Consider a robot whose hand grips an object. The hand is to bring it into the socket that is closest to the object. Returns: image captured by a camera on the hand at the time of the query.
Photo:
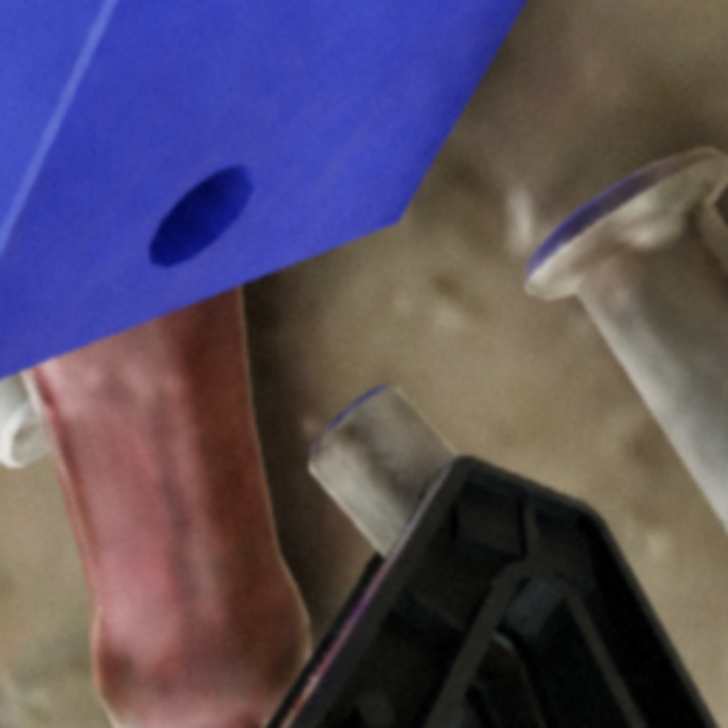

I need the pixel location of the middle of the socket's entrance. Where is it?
(202, 216)
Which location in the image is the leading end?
(349, 423)
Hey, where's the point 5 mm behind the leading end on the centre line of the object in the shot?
(388, 467)
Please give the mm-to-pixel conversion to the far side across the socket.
4.6
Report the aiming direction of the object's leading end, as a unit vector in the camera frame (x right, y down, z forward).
[-0.66, -0.64, 0.39]
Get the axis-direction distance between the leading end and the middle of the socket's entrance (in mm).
21.9
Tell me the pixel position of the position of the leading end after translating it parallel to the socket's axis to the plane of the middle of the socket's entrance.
(187, 246)
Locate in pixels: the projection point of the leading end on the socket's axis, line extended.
(367, 393)
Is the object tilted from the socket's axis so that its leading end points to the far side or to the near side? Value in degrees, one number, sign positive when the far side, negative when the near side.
-2
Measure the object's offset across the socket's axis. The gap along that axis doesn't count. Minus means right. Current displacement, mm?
2.8 mm
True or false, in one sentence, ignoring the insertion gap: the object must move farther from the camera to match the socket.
False, it must not move farther from the camera.
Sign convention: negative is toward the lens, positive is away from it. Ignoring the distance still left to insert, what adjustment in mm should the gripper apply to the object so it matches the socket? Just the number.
-2.5
